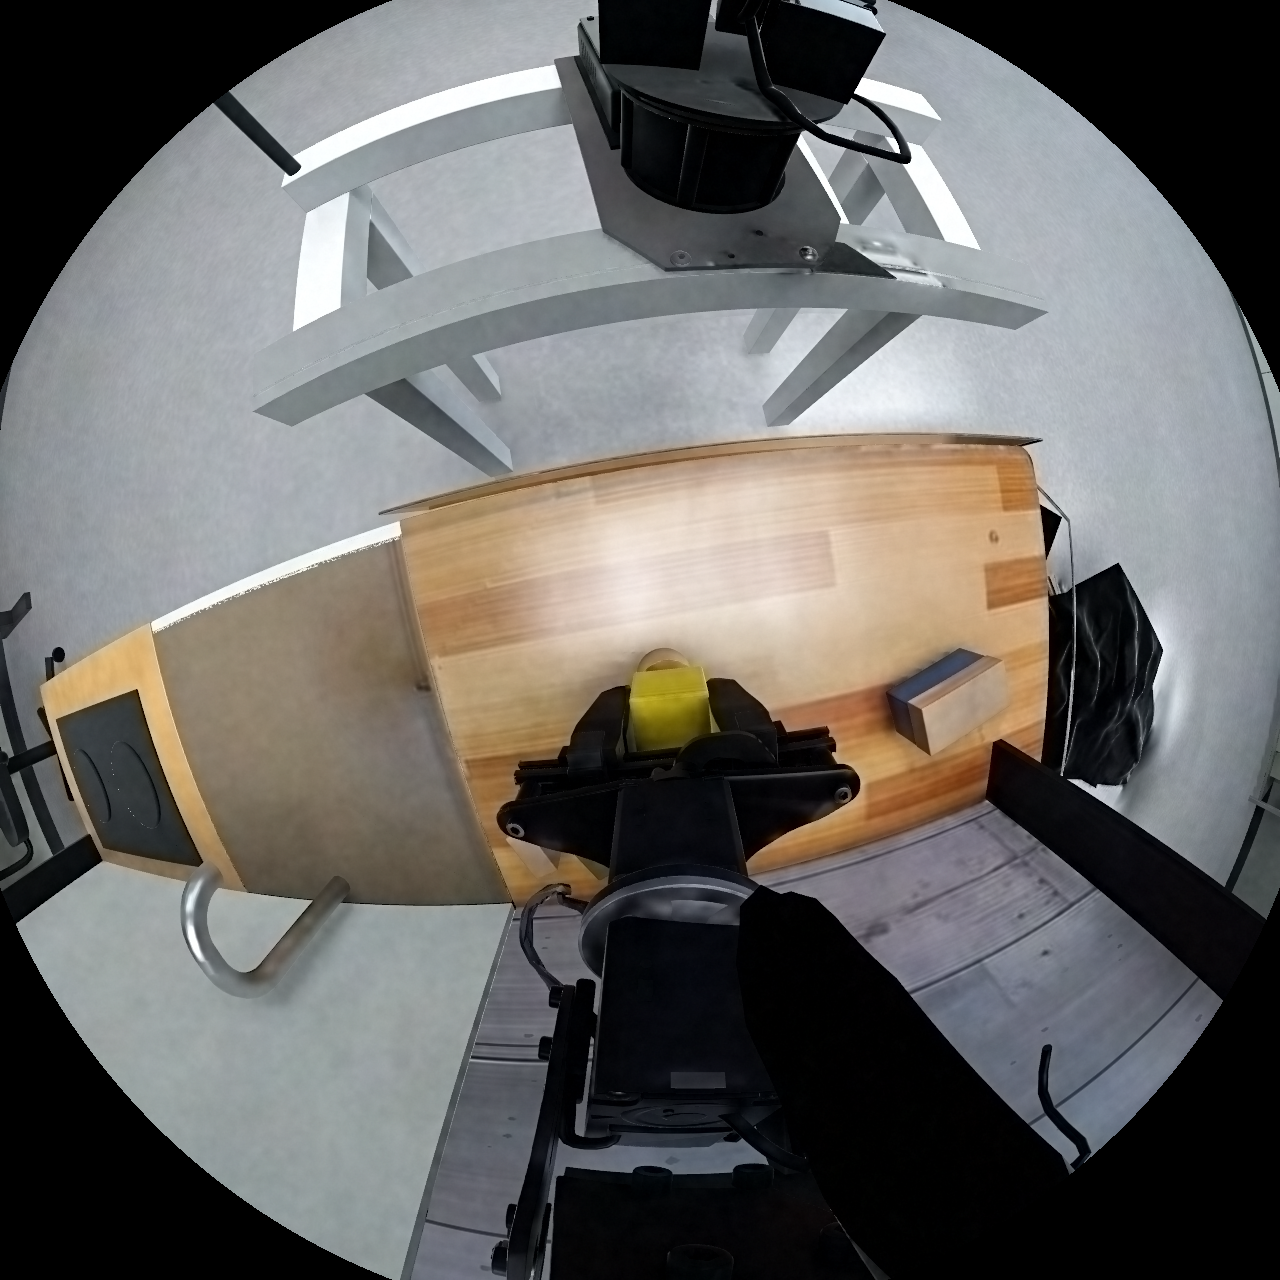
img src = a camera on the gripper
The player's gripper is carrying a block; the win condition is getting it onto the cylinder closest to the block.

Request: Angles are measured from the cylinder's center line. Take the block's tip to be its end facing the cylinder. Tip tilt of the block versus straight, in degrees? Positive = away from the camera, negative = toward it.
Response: -5°
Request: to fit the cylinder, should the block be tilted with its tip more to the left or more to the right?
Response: left
